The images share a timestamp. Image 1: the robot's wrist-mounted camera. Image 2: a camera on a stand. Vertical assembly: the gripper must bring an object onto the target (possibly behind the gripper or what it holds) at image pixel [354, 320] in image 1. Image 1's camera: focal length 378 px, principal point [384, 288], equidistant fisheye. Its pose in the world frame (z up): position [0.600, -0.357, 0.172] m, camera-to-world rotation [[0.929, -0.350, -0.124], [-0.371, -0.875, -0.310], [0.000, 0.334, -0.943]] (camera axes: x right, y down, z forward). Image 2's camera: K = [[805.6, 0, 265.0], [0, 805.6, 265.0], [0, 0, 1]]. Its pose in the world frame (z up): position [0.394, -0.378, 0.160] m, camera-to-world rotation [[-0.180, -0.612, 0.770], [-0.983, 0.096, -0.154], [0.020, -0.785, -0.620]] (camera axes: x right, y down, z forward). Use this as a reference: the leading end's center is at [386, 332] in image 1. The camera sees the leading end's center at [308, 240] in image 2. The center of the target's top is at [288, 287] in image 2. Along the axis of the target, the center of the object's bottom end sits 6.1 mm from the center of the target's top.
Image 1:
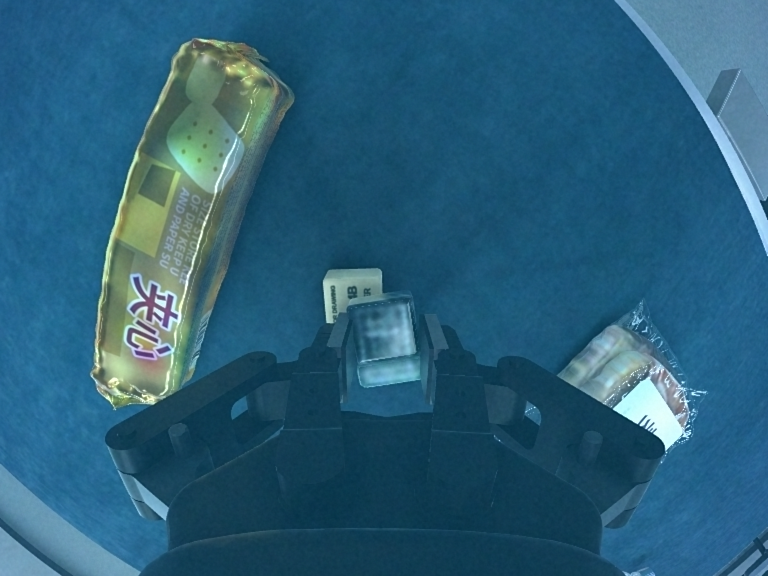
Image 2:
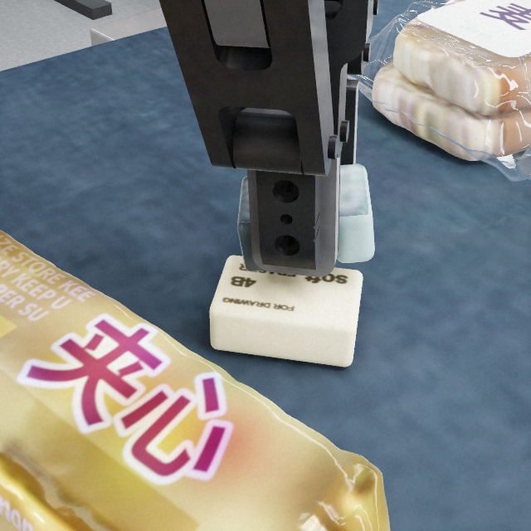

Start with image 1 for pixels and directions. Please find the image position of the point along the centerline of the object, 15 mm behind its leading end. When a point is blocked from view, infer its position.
[386, 343]
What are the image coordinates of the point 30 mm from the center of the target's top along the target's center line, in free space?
[348, 352]
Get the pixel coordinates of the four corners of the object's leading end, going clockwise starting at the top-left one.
[348, 298], [410, 288], [422, 364], [363, 373]
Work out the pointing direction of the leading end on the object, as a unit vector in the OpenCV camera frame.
[0.01, -0.18, 0.98]
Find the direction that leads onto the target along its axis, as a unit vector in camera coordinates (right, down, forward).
[0.00, -0.33, 0.94]
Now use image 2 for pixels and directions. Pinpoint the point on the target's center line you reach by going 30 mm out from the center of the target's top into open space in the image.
[293, 197]
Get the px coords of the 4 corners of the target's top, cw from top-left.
[228, 251], [363, 268], [355, 327], [208, 308]
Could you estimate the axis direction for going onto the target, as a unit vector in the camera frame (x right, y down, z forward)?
[-0.02, 0.78, 0.62]
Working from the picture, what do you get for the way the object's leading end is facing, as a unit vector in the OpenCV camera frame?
[0.13, 0.79, 0.60]
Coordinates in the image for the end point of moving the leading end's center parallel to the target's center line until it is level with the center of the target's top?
[307, 257]
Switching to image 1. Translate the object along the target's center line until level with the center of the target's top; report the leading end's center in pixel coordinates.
[386, 326]
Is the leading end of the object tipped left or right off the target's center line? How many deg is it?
right, 1°
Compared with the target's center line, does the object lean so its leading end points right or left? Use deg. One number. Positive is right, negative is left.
1
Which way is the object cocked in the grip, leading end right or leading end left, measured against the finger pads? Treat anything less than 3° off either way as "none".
none
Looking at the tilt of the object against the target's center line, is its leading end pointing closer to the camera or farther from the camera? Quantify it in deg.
farther, 9°
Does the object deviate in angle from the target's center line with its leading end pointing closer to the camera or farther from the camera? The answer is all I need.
farther
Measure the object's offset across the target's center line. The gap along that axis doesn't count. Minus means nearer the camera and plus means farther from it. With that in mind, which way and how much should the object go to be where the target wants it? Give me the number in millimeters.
-1.7 mm
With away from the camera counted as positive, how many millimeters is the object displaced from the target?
1.7 mm
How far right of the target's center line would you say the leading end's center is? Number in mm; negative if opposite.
14.8
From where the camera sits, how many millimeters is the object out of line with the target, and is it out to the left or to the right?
14.8 mm, to the right
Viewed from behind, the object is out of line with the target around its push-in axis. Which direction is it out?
Counterclockwise
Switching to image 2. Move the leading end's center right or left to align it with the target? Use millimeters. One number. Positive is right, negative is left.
-4.9
